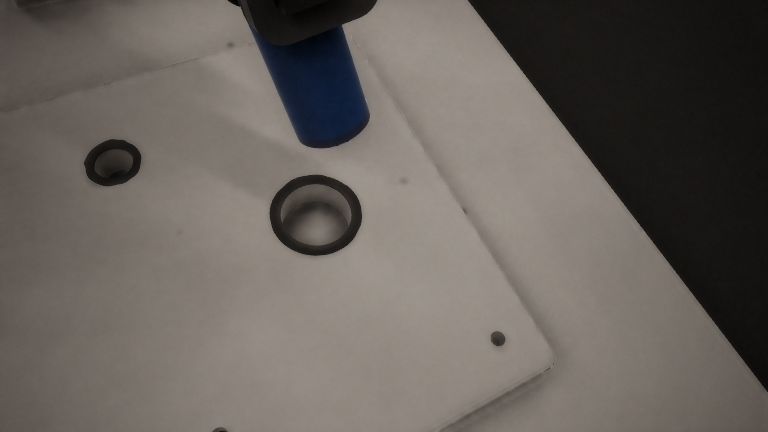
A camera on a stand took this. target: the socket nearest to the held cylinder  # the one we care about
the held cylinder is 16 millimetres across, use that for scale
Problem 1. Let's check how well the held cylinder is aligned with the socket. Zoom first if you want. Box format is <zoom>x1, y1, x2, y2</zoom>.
<zoom>200, 20, 480, 300</zoom>
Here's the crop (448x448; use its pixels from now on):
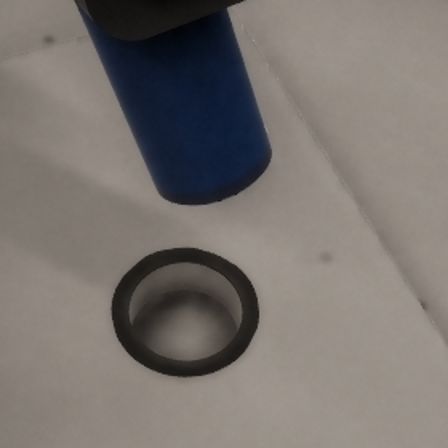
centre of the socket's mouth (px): (186, 309)
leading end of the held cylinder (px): (214, 169)
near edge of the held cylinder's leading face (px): (204, 207)
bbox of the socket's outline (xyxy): [128, 261, 242, 360]
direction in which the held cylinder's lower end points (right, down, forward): [0.25, 0.70, 0.67]
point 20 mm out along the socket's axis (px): (190, 236)
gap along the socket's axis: 23.3 mm
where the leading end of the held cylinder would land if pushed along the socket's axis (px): (206, 261)
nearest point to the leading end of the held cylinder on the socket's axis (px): (191, 222)

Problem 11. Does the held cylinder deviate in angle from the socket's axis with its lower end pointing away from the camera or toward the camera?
toward

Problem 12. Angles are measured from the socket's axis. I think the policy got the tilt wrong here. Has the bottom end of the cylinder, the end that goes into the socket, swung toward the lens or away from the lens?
toward

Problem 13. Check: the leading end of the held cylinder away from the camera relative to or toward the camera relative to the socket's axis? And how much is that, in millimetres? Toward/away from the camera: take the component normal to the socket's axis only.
away, 8.6 mm

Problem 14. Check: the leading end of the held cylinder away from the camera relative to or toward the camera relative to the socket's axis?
away

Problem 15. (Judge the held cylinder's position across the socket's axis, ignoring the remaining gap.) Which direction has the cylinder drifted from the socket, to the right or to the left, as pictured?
It has drifted to the right.
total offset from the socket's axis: 8.9 mm
